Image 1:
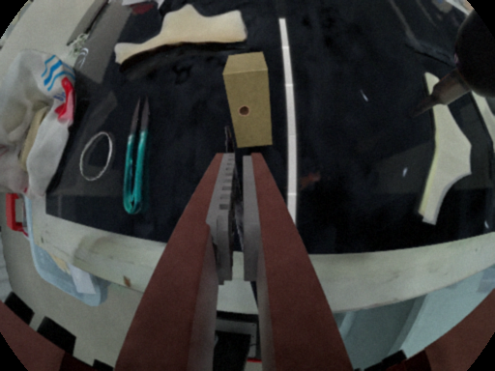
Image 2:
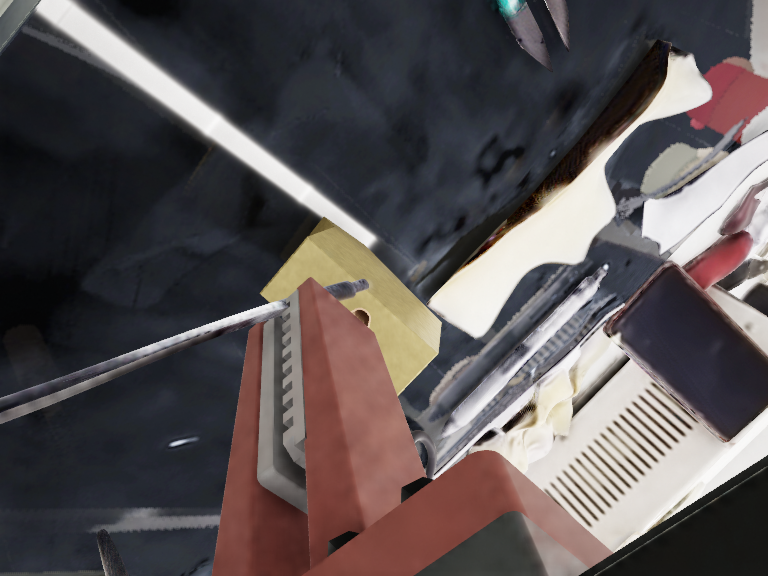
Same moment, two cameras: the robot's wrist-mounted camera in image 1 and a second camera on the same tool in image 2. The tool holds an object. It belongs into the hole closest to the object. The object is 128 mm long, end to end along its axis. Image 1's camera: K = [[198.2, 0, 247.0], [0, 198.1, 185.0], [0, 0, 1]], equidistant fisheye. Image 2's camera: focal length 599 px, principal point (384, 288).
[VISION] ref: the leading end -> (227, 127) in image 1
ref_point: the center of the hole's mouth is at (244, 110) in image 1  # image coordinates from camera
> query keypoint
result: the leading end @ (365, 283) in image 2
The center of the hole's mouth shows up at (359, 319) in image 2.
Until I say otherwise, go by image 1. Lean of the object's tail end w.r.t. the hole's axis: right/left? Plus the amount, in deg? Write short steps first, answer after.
Leading end at (227, 127)
50 mm back along its center line: (243, 222)
If it were straight, that would be at (217, 213)
The difference has a component of 27.5 px right
At about 2.8 px/mm, that's 27.5 / 2.8 = 9.8 mm
Its tail end leans asin(9.8 / 50) = 11° that way, so its leading end points left
Final answer: 11° right
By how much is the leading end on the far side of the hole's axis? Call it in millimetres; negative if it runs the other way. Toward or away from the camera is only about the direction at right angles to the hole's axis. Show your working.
Image 1: leading end at (227, 127), hole at (244, 110)
Image 2: leading end at (365, 283), hole at (359, 319)
Let g be the gap along the axis, d the offset away from image 1's camera, and s the offset to the right in image 1
s ≈ -8.0 mm
In image 1 it looks 8.4 mm out along the axis: 0.5 g + 0.86 d + 0.07 s = 8.4
In image 2 it looks -4.1 mm across the axis (right is positive): -0.94 d - 0.34 s = -4.1
Solving: g = 5.4 mm, d = 7.3 mm
Final answer: 7.3
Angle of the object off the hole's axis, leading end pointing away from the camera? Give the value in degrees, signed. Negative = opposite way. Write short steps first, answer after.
If it were straight, the object would be seen about 35° from end-on
It's seen about 45° from end-on
Its tail end leans 45 - 35 = 10° away from the camera, so its leading end points towards the camera
Final answer: -10
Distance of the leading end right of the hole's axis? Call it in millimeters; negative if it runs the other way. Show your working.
Leading end at (227, 127), hole at (244, 110)
Gap along the axis ≈ 5.4 mm
Pushed straight in, it lands at (227, 121)
Its miss has a component of 15.5 px left
Scale that way ≈ 1.94 px/mm
Offset = 15.5 / 1.94 = 8.0 mm
Final answer: -8.0
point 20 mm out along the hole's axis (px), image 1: (243, 133)
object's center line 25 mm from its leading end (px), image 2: (318, 299)
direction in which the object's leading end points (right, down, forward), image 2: [0.37, -0.14, 0.92]
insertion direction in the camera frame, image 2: [0.12, -0.17, 0.98]
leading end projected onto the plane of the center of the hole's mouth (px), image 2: (368, 280)
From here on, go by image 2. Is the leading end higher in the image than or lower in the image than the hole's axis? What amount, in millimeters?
10.6 mm higher
